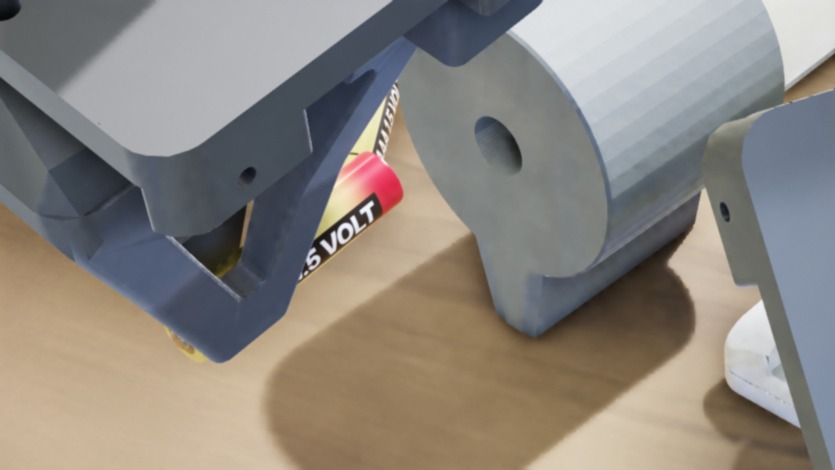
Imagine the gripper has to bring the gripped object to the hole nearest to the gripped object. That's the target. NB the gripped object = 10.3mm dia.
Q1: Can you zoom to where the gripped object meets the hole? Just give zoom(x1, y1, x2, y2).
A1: zoom(230, 0, 590, 360)
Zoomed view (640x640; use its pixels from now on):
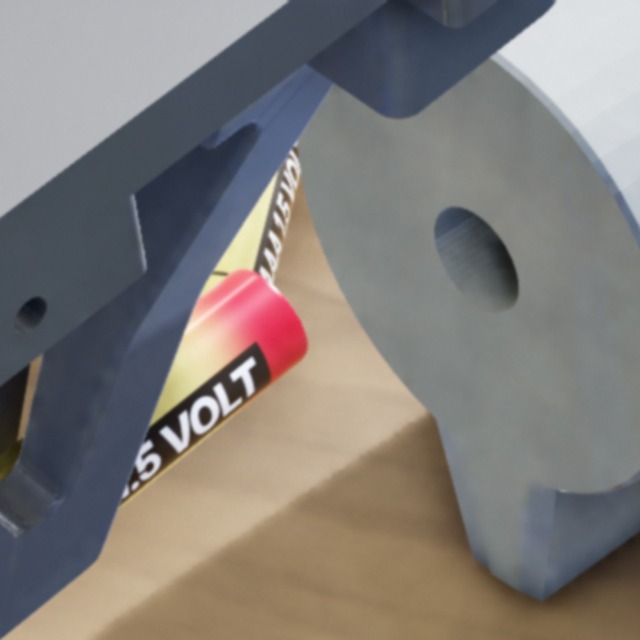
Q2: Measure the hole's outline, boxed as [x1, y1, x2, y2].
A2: [434, 207, 518, 313]
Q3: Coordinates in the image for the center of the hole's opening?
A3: (476, 260)
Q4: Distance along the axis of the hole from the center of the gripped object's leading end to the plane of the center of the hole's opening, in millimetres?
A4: 24.8 mm
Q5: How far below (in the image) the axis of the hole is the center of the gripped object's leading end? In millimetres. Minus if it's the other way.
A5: -6.2
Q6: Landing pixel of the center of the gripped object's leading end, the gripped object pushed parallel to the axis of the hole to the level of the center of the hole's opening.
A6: (466, 189)
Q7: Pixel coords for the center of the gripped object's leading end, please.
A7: (271, 312)
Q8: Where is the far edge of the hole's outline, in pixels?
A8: (449, 277)
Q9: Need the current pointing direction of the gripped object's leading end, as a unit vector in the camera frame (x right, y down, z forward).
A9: [0.71, -0.59, 0.39]
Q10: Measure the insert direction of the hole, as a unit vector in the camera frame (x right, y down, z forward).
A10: [0.73, -0.48, 0.48]
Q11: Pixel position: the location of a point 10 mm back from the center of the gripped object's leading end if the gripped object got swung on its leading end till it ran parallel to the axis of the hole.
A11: (189, 364)
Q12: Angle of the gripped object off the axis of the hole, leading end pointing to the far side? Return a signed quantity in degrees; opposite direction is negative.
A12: -5
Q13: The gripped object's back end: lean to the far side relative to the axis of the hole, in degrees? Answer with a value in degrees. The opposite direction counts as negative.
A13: 5
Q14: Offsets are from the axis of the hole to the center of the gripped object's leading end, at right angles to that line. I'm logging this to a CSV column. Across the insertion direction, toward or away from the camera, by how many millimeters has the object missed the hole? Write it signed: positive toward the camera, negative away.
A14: 5.3
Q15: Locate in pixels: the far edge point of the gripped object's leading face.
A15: (253, 323)
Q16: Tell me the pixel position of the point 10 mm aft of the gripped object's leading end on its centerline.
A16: (192, 375)
